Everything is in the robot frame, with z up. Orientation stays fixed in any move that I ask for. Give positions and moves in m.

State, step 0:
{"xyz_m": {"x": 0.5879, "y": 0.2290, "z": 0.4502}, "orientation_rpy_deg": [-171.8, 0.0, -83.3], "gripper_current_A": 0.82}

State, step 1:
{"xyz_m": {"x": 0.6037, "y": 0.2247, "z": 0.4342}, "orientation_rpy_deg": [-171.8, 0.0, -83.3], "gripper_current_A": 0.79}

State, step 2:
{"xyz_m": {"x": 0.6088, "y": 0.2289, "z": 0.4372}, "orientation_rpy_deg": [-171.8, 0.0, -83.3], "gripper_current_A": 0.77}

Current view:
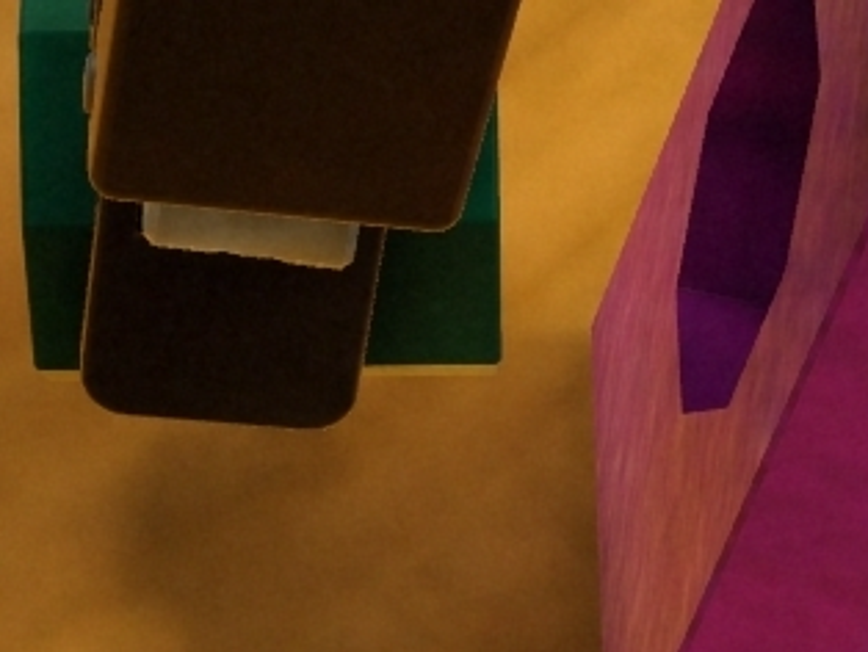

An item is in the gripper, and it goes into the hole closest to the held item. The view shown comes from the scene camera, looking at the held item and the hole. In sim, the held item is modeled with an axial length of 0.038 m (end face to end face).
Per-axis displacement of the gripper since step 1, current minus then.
{"x": 0.0051, "y": 0.0042, "z": 0.0030}
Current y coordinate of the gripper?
0.2289
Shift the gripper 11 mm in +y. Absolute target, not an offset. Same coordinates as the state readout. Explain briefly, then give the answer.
Now at {"x": 0.6088, "y": 0.2289, "z": 0.4372}
Move by {"x": 0.0000, "y": 0.0110, "z": 0.0000}
x: 0.6088 + 0.0000 = 0.6088
y: 0.2289 + 0.0110 = 0.2399
z: 0.4372 + 0.0000 = 0.4372
Answer: {"x": 0.6088, "y": 0.2399, "z": 0.4372}
